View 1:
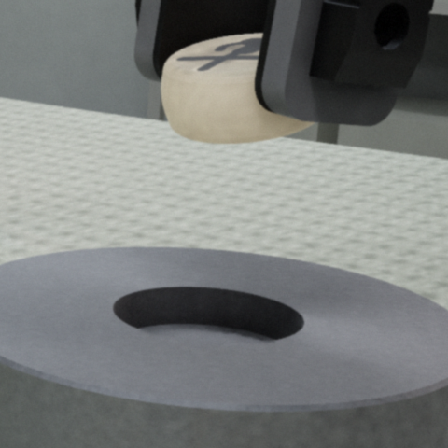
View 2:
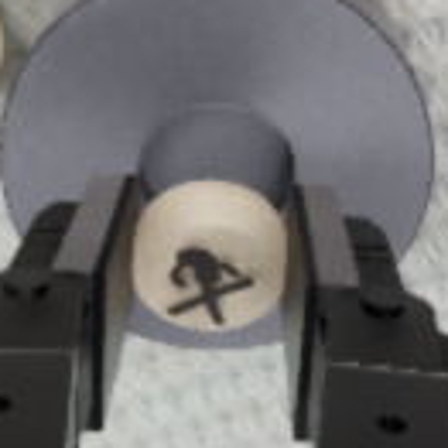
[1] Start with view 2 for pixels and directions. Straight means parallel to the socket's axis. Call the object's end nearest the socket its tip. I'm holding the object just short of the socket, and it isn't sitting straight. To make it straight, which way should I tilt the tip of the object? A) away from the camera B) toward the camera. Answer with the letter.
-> A
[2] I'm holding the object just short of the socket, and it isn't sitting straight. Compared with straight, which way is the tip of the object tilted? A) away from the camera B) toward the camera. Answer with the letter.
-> B
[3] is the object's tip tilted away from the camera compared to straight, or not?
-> no
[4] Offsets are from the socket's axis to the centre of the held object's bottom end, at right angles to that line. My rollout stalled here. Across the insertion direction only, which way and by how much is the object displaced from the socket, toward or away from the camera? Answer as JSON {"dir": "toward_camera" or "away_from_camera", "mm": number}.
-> {"dir": "toward_camera", "mm": 4.6}
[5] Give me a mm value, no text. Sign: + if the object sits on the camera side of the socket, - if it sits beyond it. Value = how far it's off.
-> 4.6
